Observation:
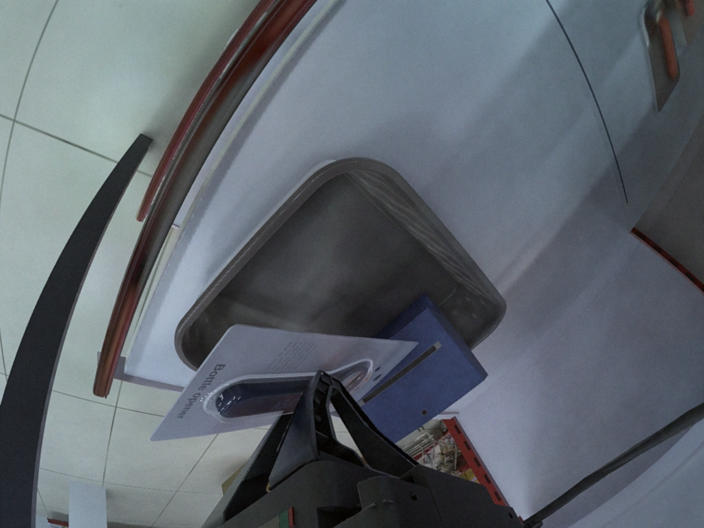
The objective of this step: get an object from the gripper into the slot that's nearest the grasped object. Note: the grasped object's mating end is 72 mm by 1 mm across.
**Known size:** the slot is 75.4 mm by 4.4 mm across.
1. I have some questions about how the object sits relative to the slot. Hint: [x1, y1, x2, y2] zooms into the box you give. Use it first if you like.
[200, 188, 540, 528]
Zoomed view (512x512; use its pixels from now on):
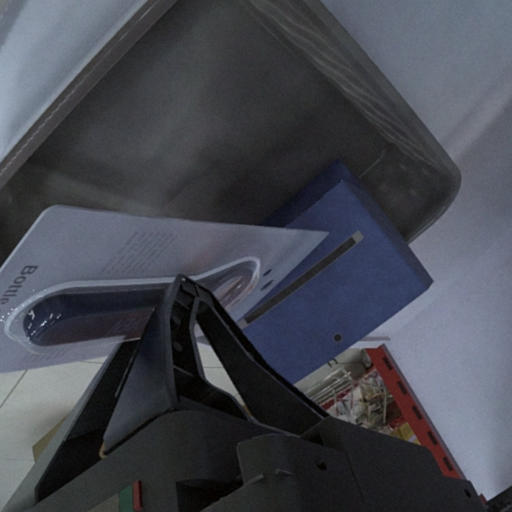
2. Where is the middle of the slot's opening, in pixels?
(298, 283)
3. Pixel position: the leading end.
(276, 283)
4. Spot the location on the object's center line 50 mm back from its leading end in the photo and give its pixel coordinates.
(224, 291)
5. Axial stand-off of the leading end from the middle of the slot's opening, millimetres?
32.0 mm
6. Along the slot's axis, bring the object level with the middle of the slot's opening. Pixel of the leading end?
(297, 279)
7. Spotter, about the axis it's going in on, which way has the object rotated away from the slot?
Counterclockwise
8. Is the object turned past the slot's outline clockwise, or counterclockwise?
counterclockwise
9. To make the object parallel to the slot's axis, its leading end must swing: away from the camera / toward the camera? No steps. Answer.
Away
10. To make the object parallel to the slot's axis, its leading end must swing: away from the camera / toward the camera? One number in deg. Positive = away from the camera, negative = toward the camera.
4
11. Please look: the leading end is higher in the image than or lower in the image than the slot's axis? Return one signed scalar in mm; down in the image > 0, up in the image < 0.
-2.0
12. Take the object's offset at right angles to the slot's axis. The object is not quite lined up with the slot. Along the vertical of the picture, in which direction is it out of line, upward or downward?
Upward
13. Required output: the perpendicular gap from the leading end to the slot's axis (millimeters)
2.0 mm
